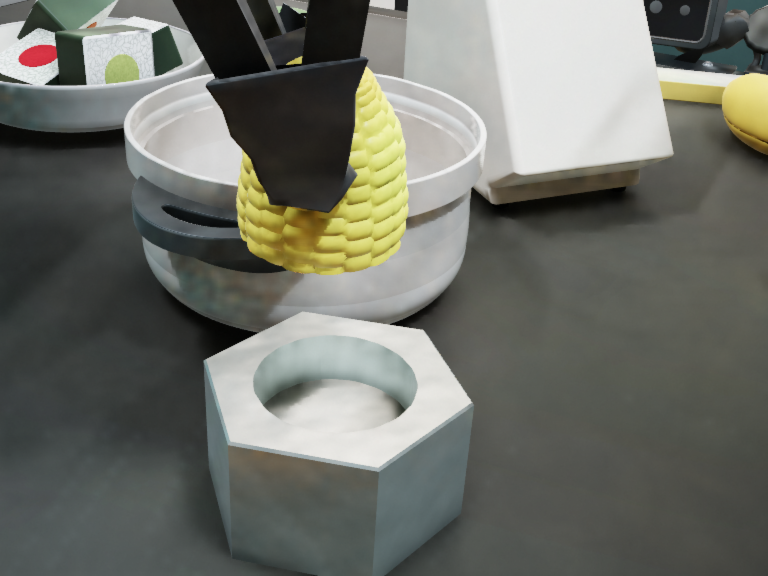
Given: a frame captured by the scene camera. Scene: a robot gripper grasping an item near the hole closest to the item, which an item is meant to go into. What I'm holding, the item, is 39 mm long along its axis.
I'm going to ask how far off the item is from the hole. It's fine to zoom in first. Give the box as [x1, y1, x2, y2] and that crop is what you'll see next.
[200, 90, 580, 470]
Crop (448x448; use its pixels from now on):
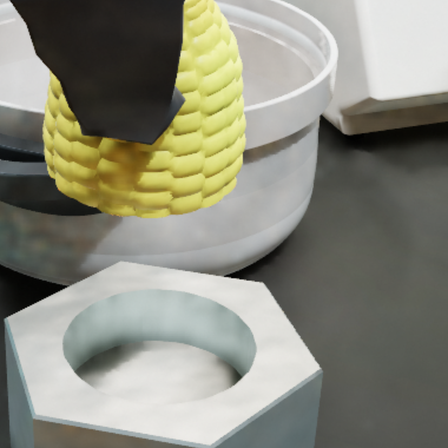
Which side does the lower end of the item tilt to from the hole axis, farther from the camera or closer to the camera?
Farther
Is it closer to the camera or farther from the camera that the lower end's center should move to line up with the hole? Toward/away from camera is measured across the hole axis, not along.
Closer
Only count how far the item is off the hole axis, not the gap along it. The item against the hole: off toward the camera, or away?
away
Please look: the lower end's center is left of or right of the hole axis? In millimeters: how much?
4 mm left
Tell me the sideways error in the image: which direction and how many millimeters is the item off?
Left, 4 mm
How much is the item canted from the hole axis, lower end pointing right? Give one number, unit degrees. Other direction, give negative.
-1
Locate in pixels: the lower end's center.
[144, 164]
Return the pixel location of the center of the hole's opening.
[160, 342]
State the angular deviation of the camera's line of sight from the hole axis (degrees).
55
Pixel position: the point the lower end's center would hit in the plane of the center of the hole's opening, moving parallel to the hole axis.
[141, 324]
